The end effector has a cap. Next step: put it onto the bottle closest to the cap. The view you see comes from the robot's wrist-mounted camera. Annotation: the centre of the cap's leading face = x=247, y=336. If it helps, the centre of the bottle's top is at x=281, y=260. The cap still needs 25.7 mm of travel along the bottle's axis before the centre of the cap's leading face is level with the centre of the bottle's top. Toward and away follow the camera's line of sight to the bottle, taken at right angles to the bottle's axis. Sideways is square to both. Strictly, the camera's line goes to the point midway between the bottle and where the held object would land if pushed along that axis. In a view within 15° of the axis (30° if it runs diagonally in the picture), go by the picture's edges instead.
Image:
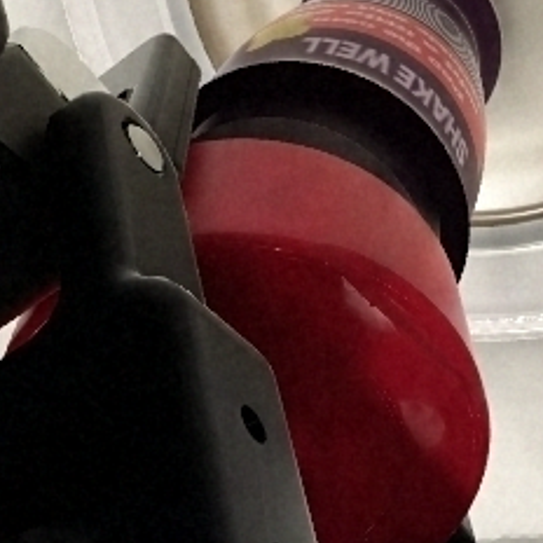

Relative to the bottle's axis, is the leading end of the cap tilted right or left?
Left
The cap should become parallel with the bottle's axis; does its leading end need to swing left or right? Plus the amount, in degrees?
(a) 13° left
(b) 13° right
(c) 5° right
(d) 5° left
b
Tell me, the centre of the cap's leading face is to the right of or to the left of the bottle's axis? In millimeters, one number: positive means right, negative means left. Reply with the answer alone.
0.8
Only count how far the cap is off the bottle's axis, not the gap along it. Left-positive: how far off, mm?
-0.8 mm
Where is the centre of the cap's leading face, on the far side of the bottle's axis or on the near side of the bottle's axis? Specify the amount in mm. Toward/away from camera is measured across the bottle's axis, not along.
Near side, 4.3 mm
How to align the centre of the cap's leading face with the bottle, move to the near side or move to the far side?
Far side
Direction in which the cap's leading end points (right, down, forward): [0.01, -0.52, 0.85]
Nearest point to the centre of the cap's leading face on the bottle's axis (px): x=227, y=359
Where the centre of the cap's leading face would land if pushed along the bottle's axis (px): x=298, y=240
